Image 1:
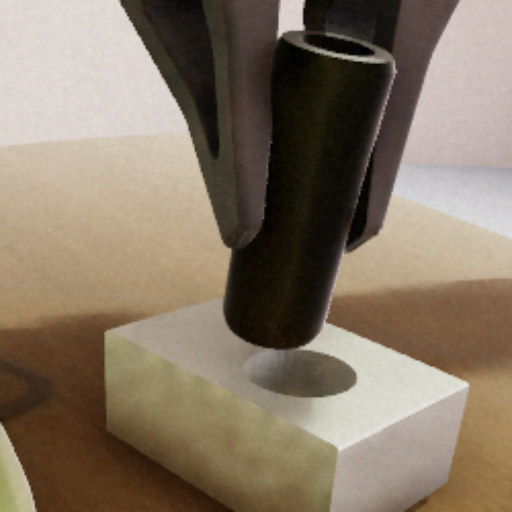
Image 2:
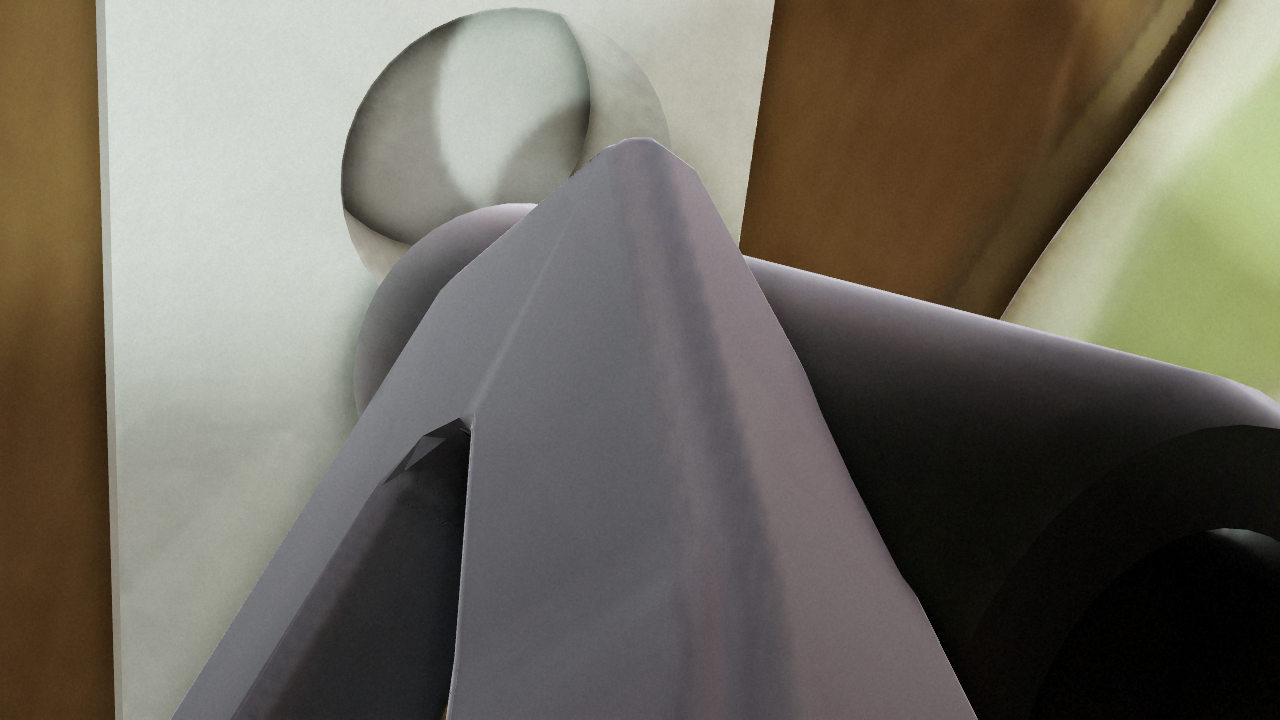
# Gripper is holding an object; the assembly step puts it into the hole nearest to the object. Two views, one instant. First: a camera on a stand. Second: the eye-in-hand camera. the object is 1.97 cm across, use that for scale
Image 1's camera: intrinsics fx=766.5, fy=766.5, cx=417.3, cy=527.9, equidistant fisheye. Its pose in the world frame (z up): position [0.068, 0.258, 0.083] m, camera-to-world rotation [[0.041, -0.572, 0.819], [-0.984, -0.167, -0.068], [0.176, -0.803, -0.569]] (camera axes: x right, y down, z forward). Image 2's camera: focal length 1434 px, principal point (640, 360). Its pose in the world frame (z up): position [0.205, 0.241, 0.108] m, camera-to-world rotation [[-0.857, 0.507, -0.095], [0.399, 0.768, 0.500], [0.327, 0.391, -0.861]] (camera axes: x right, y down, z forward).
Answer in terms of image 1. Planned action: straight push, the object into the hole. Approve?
No. Tilt the object's tail end 5° left and 12° to the far side, pivoting on its leading end. Shift the object 6.3 mm right and 7.4 mm to the near side. Then slide it straight in.
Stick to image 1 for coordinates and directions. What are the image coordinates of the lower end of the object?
(272, 321)
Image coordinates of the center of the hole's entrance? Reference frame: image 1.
(300, 371)
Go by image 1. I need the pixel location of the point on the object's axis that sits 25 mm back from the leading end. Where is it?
(297, 204)
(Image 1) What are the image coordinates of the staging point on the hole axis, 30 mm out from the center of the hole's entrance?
(320, 215)
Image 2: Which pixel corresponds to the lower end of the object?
(503, 361)
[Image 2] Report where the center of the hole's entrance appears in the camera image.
(512, 179)
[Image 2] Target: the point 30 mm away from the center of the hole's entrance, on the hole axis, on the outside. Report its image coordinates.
(679, 368)
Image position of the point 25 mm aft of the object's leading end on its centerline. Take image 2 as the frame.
(694, 466)
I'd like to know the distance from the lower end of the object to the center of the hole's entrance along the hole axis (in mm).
6.6 mm
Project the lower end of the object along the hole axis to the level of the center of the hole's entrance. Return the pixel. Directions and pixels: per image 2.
(478, 322)
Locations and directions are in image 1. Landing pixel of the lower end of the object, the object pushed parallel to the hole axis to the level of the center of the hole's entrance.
(269, 352)
